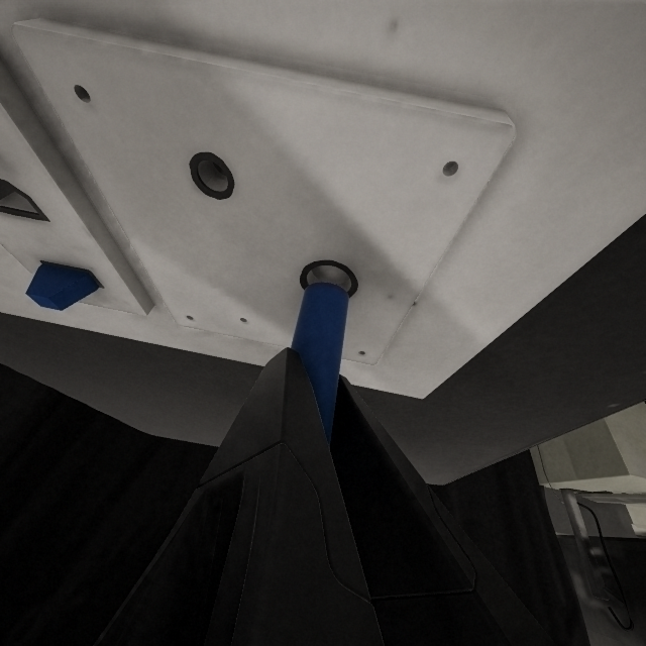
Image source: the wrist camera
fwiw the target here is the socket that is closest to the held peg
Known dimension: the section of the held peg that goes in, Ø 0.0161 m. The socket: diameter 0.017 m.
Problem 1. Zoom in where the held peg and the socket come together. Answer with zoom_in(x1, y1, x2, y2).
zoom_in(230, 220, 420, 410)
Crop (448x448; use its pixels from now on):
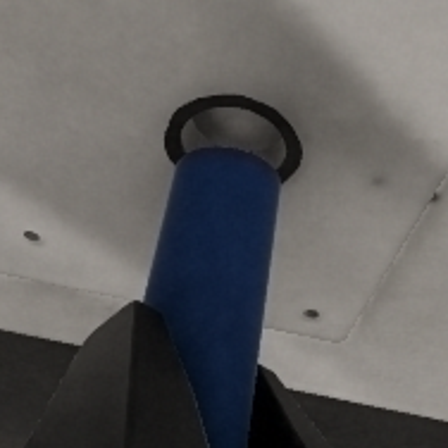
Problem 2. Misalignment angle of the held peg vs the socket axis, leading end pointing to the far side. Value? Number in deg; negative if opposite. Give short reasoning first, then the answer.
Leading end at [227, 178]
30 mm back along its center line: [191, 370]
If it were straight, that would be at [188, 360]
The difference has a component of 10.6 px to the far side
At about 3.49 px/mm, that's 10.6 / 3.49 = 3.0 mm
Its rear end leans asin(3.0 / 30) = 6° that way, so its leading end points to the near side
Answer: -6
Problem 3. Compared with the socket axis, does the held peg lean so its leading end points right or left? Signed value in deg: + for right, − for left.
-1
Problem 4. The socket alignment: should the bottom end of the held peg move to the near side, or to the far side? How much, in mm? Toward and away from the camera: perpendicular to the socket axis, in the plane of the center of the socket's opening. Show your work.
Leading end at [227, 178], socket at [232, 148]
Gap along the axis ≈ 8.6 mm
Pushed straight in, it lands at [236, 138]
Its miss has a component of 10.7 px to the near side
Scale that way ≈ 4.54 px/mm
Offset = 10.7 / 4.54 = 2.4 mm
Answer: 2.4 mm to the far side
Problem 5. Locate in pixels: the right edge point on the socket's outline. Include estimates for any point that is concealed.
[285, 160]
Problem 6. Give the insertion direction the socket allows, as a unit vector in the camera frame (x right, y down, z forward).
[0.17, -0.79, 0.59]
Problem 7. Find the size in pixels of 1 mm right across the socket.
6.3
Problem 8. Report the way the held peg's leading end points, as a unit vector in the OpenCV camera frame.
[0.16, -0.85, 0.50]
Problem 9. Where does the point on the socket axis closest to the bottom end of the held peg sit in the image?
[224, 188]
